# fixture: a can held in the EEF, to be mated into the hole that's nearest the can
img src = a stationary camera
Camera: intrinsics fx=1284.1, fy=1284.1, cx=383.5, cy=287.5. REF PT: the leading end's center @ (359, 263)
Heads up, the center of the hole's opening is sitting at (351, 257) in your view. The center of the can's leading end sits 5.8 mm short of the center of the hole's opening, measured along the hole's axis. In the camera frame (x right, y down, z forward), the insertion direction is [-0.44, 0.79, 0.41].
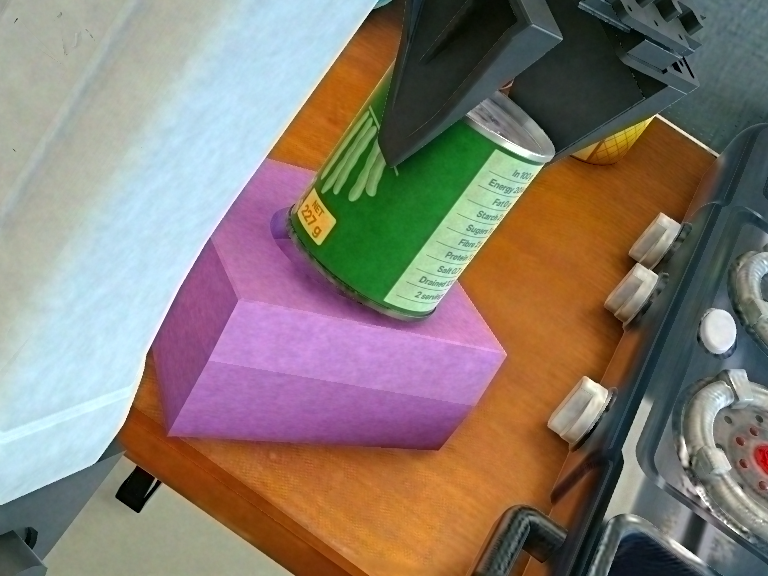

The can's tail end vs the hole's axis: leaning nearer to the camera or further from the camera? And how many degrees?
Further, 3°
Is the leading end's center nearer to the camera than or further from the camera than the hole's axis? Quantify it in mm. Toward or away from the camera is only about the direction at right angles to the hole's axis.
Nearer, 14 mm
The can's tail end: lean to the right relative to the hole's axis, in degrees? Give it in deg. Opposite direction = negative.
+7
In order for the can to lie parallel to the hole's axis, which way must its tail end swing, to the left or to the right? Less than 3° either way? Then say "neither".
Left
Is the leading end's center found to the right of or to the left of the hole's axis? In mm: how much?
Right, 4 mm
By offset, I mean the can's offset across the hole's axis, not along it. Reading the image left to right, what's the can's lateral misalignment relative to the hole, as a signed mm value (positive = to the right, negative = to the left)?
+4 mm
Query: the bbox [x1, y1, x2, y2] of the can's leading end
[284, 206, 432, 322]
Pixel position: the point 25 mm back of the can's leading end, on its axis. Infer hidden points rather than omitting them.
(396, 213)
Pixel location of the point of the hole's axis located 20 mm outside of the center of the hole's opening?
(373, 216)
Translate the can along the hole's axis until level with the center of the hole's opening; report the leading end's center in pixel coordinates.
(353, 275)
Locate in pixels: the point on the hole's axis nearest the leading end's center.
(357, 245)
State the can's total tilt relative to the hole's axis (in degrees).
8°
